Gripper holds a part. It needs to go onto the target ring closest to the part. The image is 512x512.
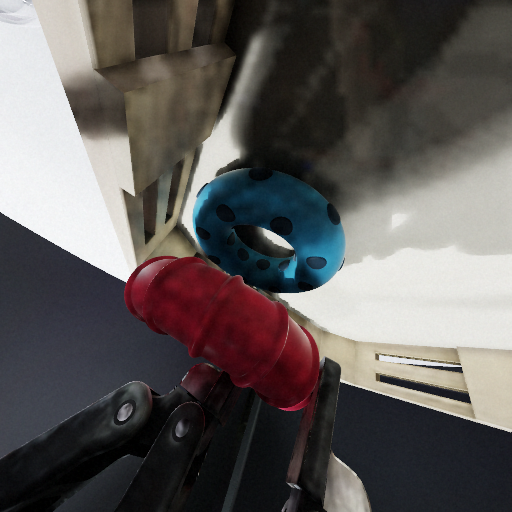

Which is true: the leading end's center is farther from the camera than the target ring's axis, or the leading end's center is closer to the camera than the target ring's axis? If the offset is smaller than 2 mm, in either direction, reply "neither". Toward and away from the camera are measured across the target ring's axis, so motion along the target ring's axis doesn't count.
Farther
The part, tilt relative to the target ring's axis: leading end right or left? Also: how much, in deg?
Right, 7°
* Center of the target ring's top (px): (255, 262)
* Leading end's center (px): (236, 305)
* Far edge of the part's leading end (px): (230, 319)
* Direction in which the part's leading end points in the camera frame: [0.46, -0.71, 0.53]
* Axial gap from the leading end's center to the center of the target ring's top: 0.0269 m
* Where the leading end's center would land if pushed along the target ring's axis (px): (253, 266)
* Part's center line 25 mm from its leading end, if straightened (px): (215, 354)
